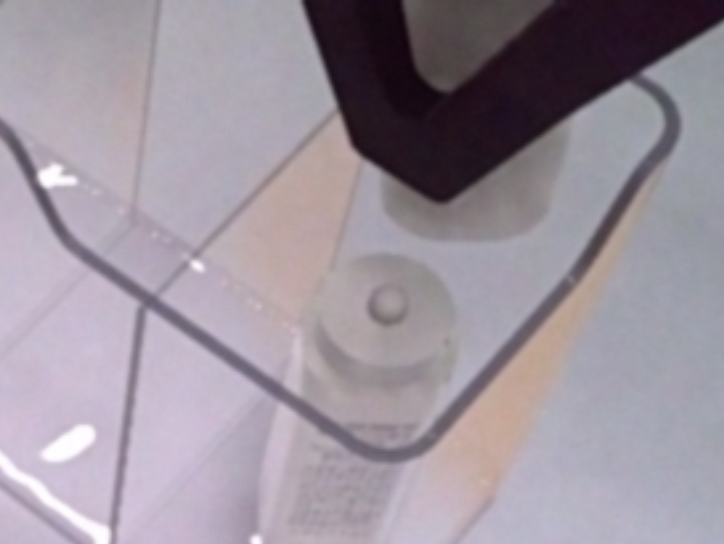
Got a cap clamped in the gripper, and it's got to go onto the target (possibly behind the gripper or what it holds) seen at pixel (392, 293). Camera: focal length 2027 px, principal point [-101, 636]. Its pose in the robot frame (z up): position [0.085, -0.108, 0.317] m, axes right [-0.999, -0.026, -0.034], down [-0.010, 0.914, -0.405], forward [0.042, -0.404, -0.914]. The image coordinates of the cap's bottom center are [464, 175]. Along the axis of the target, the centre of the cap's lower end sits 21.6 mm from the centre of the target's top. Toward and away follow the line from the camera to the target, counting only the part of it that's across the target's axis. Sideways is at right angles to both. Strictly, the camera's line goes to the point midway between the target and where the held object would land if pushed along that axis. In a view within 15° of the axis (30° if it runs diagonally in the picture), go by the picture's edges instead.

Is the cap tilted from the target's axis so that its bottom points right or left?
Right
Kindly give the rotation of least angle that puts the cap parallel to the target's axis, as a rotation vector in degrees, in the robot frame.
[-5, -4, 0]
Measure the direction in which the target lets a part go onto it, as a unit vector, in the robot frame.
[0.00, 0.00, -1.00]
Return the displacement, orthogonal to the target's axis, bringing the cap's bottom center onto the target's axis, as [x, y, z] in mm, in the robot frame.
[5.7, 4.1, 0.0]
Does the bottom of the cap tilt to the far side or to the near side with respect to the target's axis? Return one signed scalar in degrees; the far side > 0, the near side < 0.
-3
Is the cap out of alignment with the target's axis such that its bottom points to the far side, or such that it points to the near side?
Near side
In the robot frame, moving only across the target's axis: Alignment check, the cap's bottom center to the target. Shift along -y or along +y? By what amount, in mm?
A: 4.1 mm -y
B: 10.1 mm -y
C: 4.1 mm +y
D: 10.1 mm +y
C
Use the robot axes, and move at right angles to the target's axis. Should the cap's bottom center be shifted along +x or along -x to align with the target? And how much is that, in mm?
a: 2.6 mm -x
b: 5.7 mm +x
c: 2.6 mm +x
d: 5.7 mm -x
b
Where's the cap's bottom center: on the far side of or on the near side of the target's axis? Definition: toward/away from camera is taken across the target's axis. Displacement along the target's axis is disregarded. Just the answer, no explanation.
Far side
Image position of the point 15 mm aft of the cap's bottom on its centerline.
[481, 94]
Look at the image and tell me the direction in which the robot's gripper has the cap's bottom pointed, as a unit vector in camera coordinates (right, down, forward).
[0.11, 0.48, 0.87]
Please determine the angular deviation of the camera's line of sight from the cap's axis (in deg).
42
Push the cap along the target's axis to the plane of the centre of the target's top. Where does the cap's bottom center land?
[430, 269]
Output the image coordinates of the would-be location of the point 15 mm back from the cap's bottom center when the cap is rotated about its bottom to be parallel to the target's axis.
[491, 101]
